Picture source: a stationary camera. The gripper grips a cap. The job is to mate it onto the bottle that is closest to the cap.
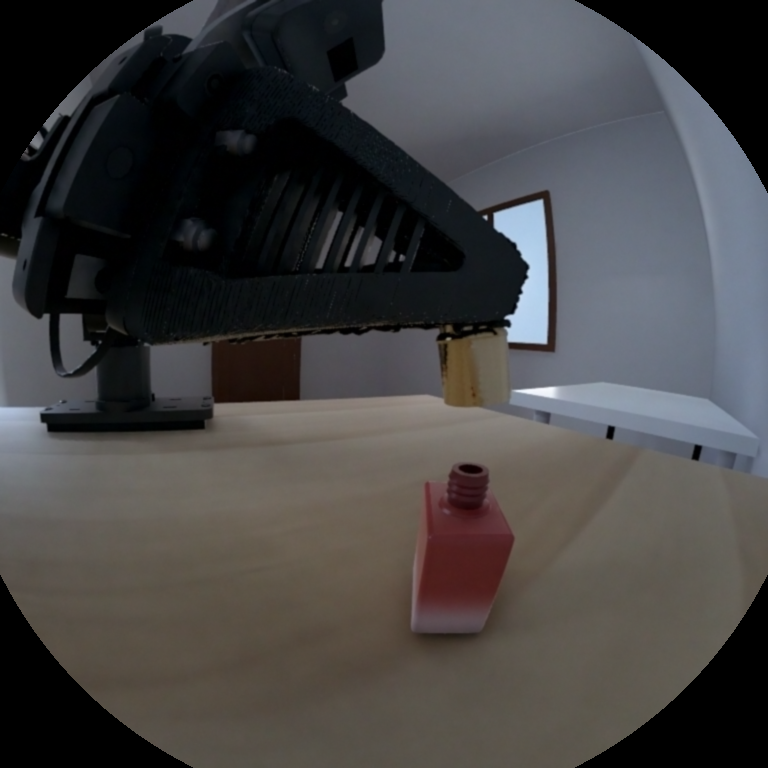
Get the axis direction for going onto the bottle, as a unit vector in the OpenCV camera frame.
[-0.05, 0.99, 0.12]
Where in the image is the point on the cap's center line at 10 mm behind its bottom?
(474, 358)
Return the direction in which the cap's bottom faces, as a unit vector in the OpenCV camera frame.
[0.14, 0.98, 0.14]
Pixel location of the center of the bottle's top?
(470, 468)
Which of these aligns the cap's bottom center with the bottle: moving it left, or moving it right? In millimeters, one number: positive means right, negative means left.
+0.4
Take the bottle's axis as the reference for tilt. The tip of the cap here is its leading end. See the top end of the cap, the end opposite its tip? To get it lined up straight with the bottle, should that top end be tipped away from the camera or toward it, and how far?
Away from the camera, 4.4 degrees.
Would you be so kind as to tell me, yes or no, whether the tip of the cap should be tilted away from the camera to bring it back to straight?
No
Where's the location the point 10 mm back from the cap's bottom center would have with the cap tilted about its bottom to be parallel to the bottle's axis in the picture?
(481, 358)
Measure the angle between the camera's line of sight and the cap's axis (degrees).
77.4°
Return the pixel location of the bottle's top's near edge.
(469, 476)
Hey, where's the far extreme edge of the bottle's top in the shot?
(471, 462)
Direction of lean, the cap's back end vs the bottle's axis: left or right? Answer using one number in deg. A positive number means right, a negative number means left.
-10.0
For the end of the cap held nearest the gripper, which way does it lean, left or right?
left
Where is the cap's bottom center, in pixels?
(477, 398)
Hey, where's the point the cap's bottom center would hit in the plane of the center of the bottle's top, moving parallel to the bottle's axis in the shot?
(469, 468)
